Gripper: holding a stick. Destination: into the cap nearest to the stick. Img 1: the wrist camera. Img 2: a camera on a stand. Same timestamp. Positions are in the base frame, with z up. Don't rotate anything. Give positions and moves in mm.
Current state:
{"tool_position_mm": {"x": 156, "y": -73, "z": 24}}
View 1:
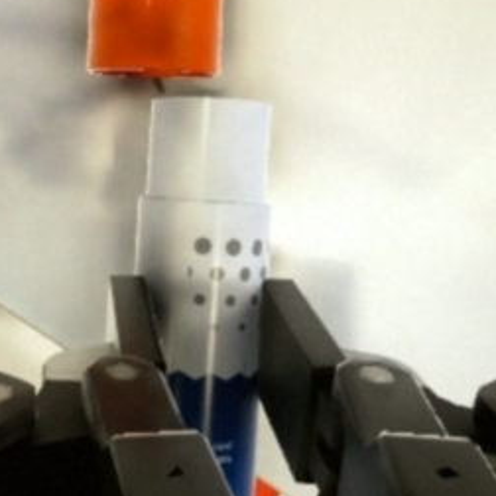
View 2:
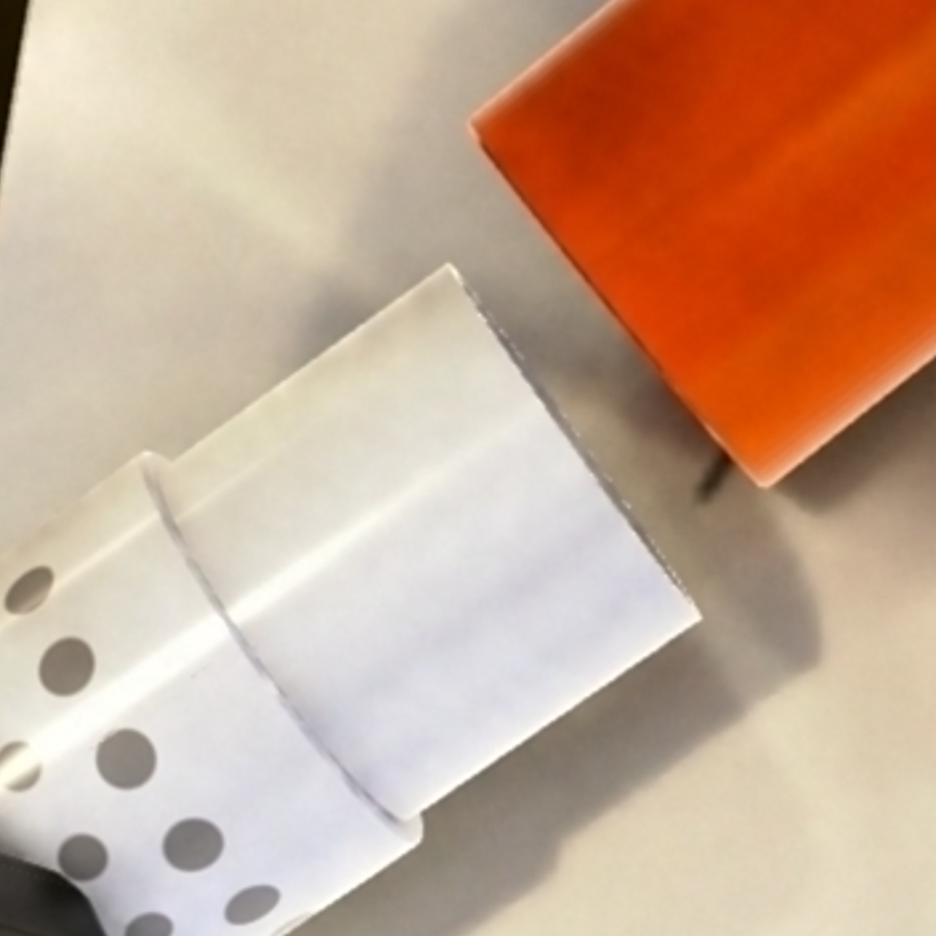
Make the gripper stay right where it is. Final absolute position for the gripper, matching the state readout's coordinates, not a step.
{"x": 156, "y": -73, "z": 24}
